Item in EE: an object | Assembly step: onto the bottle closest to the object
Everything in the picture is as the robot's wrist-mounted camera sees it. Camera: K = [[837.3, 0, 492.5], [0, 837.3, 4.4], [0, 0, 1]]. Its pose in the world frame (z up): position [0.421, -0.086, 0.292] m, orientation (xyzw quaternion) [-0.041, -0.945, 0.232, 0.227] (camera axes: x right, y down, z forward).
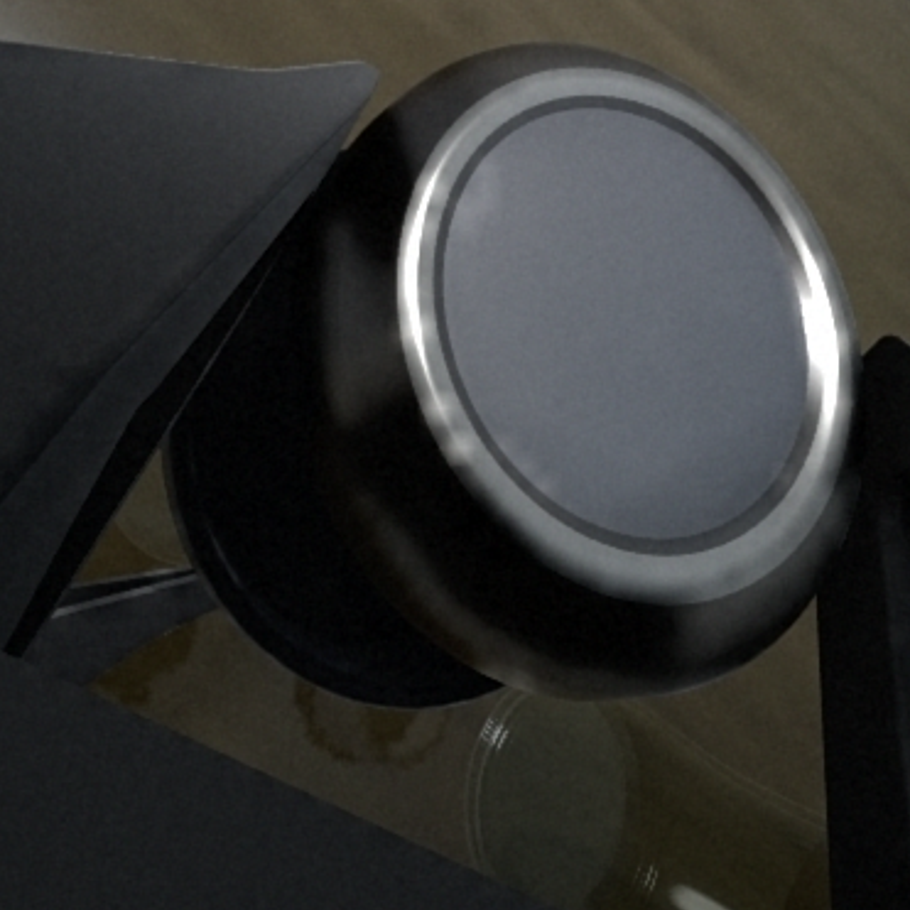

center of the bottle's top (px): [443, 380]
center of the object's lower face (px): [581, 322]
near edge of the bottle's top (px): [168, 464]
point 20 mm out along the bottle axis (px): [518, 359]
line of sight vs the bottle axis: 22 degrees
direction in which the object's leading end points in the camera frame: [-0.37, 0.52, 0.77]
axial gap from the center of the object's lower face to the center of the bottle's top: 13.9 mm
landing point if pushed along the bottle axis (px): [525, 340]
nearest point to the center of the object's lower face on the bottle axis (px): [493, 366]
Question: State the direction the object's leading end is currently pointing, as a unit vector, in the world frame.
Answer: [-0.03, 0.07, -1.00]
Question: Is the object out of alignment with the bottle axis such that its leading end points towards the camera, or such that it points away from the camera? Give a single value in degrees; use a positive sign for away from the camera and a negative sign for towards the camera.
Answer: 1
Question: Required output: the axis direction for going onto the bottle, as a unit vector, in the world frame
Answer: [0.00, 0.00, -1.00]
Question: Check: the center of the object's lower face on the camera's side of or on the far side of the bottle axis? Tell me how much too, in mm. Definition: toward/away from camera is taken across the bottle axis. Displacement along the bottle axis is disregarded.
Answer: far side, 11.7 mm
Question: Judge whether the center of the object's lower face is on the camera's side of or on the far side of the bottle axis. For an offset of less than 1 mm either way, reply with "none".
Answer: far side
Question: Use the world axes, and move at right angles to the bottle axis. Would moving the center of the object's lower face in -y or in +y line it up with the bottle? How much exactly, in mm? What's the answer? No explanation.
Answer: +y, 2.7 mm
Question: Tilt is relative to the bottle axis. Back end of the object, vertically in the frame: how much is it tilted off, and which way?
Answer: 4°, up
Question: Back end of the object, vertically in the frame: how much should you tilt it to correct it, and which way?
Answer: 4°, down
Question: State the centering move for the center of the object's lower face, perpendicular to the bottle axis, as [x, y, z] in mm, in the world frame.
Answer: [11.5, 2.7, 0.0]
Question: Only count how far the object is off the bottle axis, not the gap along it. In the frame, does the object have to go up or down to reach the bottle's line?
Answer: It has to go down in the frame.
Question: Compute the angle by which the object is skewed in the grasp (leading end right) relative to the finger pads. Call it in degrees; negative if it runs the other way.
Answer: 0
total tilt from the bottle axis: 4 degrees
